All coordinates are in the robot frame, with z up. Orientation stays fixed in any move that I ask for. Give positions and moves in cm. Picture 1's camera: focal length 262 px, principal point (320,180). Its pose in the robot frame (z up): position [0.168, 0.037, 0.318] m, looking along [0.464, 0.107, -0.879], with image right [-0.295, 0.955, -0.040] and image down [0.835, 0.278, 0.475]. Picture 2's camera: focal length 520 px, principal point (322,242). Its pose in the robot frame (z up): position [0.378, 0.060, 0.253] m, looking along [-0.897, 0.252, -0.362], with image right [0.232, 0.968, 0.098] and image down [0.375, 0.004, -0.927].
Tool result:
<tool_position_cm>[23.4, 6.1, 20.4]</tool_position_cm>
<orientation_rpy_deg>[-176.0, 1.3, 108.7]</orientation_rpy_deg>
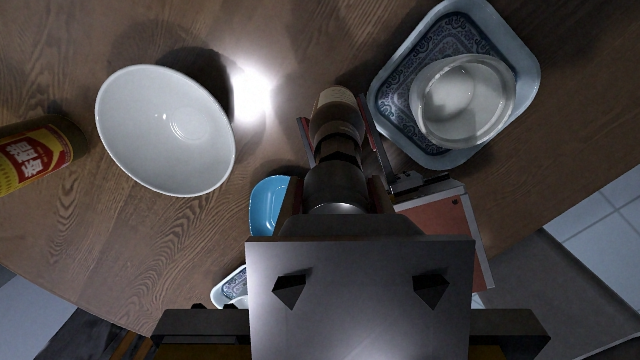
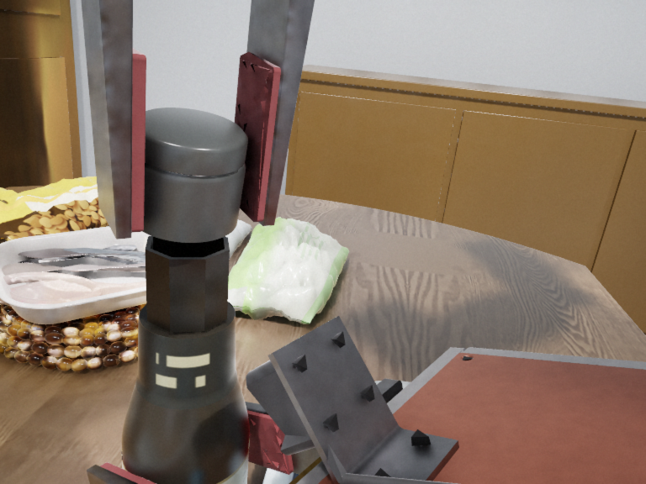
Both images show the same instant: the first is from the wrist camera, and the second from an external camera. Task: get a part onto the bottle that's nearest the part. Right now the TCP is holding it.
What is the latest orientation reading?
[-176.0, 1.3, 108.7]

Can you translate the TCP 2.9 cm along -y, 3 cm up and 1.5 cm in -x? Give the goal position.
[21.9, 3.2, 23.4]
